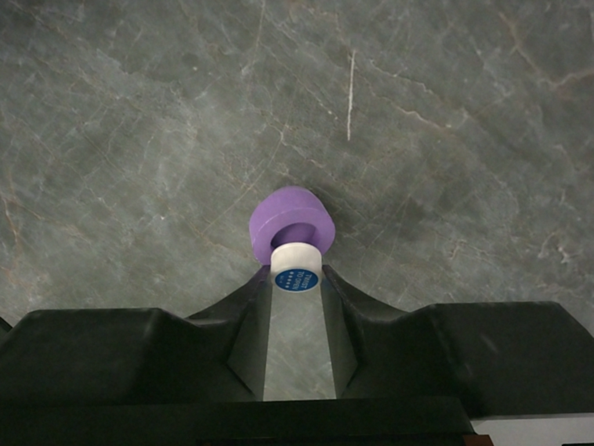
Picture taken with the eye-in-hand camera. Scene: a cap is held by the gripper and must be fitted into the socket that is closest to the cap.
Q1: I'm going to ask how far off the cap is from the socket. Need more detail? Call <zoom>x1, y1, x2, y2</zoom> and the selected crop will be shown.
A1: <zoom>240, 210, 340, 310</zoom>
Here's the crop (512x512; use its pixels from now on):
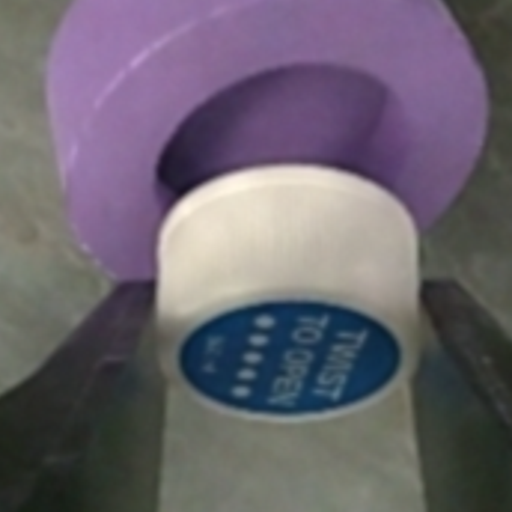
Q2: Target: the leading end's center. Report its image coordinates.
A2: (287,245)
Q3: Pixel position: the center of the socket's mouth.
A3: (285,166)
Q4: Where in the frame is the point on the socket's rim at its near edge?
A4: (251,74)
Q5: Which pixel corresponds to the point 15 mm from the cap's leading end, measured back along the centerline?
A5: (290,356)
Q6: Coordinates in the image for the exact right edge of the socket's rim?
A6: (409,119)
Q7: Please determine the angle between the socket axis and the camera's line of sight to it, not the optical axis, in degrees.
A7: 47 deg
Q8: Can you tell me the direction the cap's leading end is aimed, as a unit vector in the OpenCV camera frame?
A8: [-0.02, -0.72, 0.69]
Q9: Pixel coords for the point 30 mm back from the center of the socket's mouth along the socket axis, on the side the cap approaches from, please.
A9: (360,362)
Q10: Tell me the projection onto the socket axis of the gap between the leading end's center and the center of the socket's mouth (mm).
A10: 8.7 mm
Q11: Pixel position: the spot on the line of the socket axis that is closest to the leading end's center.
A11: (304,217)
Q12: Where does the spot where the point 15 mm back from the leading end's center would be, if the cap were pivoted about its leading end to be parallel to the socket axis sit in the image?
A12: (323,345)
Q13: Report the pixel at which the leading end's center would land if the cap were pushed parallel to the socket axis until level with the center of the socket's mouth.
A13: (269,195)
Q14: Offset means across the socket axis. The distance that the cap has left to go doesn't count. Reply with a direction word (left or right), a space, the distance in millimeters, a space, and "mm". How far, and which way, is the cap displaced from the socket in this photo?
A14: left 3.1 mm
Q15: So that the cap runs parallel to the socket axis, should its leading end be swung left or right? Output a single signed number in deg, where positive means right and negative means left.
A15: -15
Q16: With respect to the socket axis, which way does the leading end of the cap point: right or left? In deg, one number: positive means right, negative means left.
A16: +15
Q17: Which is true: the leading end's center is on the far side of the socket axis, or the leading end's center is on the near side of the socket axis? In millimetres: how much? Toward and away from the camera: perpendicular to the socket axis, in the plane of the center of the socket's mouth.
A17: Far side, 3.8 mm
